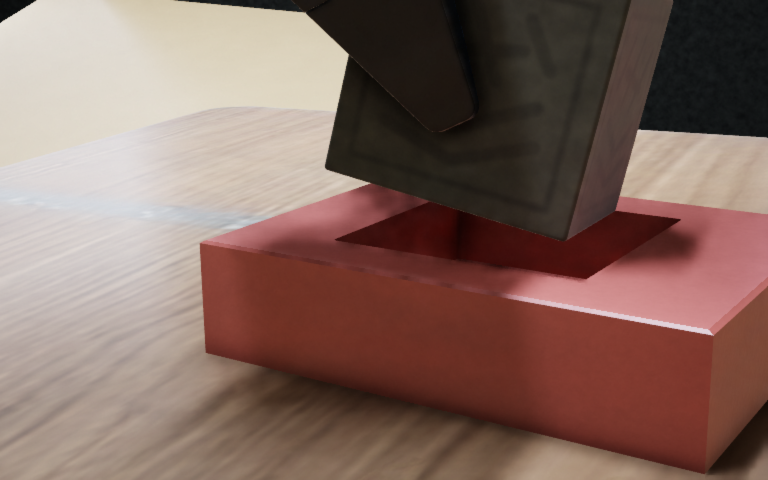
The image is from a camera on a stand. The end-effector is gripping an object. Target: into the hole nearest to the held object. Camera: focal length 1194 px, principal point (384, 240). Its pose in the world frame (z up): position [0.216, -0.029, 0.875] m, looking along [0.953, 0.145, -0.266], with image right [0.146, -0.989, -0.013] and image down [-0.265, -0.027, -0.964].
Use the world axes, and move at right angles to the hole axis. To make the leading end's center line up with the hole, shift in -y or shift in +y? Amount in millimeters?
-y, 8.2 mm
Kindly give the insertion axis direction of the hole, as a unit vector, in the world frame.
[0.00, 0.00, -1.00]
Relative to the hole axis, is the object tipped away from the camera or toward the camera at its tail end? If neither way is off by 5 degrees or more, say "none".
none
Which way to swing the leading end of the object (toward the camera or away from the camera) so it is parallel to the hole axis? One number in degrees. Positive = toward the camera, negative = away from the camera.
-3
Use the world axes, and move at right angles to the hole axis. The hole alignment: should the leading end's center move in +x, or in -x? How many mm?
-x, 1.2 mm
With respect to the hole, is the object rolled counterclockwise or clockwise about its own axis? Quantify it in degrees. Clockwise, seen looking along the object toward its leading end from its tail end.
Counterclockwise, 10 degrees
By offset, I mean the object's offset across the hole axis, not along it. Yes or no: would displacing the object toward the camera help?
Yes
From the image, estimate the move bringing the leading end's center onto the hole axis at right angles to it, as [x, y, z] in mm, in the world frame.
[-1.2, -8.2, 0.0]
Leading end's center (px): (476, 192)
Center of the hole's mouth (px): (511, 229)
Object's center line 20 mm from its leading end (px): (497, 107)
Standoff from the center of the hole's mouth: 8.4 mm
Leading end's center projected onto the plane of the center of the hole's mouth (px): (476, 227)
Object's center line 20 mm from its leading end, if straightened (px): (477, 105)
